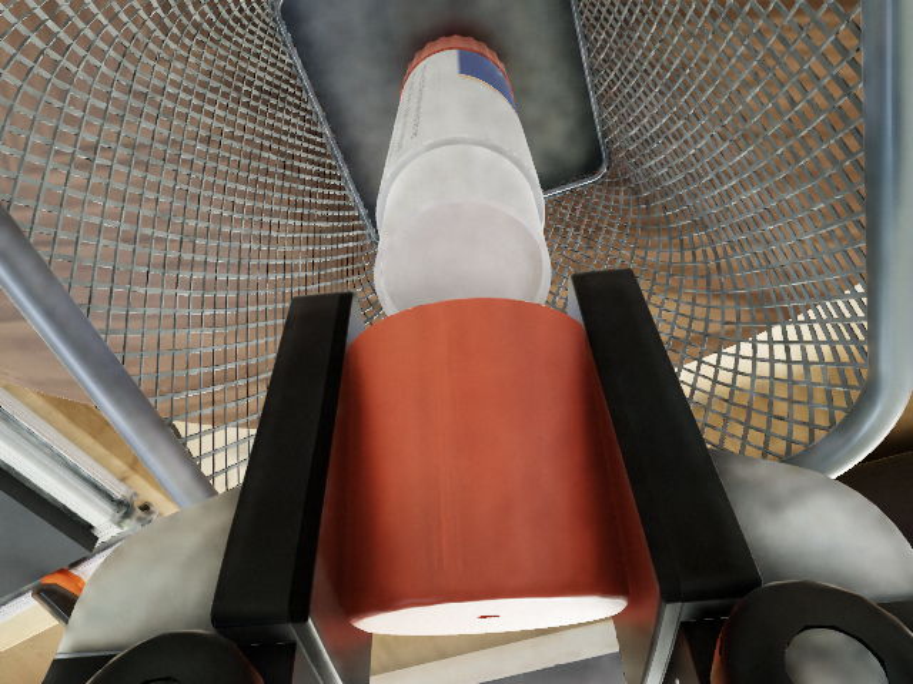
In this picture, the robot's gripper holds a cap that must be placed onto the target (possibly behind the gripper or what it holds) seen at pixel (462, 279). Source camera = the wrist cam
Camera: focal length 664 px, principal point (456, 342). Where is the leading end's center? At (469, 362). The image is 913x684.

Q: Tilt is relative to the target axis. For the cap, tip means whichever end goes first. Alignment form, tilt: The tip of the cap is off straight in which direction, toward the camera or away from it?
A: The tip is off straight by 27° toward the camera.
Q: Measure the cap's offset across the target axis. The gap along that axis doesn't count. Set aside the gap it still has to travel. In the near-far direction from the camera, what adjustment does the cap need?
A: Move it nearer the camera.
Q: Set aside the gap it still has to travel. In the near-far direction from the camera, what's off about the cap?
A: It's too far from the camera.
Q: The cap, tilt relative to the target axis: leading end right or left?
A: left
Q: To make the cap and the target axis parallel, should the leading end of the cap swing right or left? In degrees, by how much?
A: right, 2°
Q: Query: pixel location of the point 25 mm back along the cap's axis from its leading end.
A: (487, 608)
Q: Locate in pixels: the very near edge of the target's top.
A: (458, 194)
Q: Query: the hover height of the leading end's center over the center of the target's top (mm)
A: 17.5 mm
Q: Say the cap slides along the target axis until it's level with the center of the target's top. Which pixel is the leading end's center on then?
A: (465, 283)
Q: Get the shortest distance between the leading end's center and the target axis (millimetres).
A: 0.7 mm
